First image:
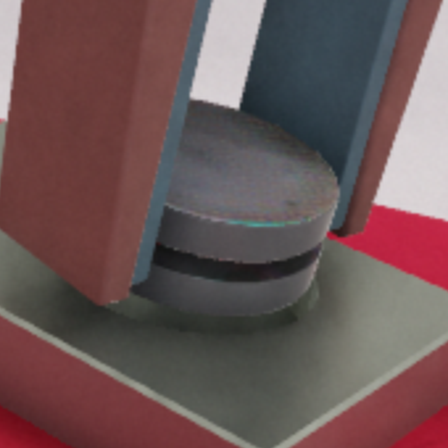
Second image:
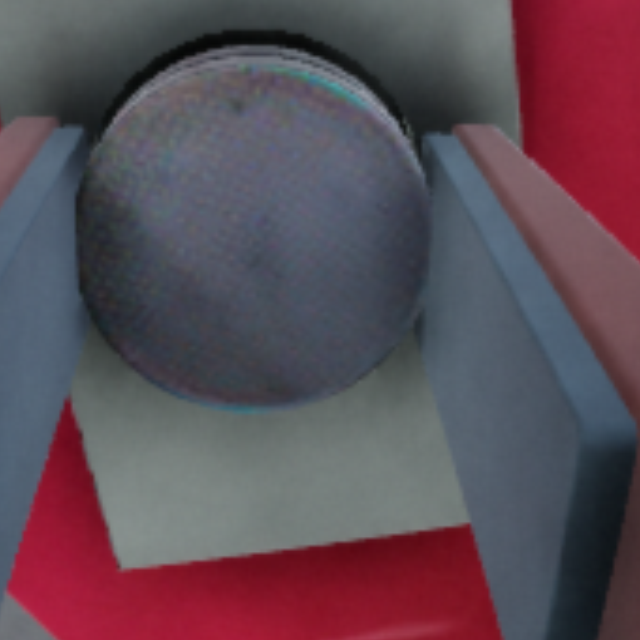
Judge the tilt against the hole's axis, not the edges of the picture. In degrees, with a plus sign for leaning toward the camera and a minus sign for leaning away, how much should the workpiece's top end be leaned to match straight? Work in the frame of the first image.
-3°
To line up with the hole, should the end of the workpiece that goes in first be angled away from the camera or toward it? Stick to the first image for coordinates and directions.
toward
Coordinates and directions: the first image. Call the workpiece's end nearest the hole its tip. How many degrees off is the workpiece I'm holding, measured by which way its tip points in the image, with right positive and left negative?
-5°
